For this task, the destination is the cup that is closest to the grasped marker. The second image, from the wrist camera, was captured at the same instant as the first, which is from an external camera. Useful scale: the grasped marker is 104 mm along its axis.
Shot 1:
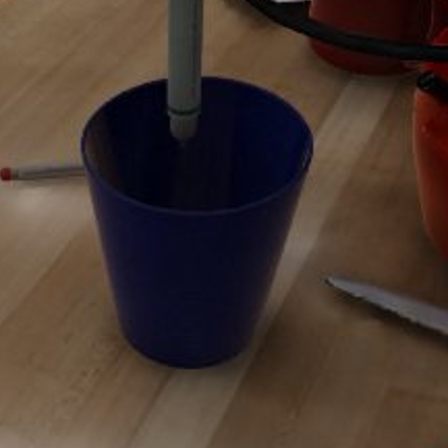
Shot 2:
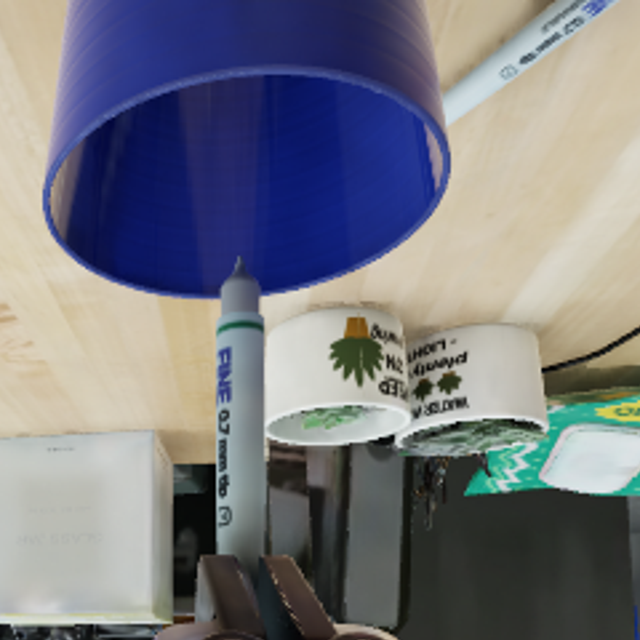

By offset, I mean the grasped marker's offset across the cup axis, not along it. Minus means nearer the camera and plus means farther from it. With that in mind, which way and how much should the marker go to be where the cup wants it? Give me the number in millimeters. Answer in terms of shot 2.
-11.6 mm
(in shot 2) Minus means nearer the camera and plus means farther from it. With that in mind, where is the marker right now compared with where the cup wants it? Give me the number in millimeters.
+11.6 mm
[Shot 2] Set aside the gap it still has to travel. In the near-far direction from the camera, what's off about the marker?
It's too far from the camera.
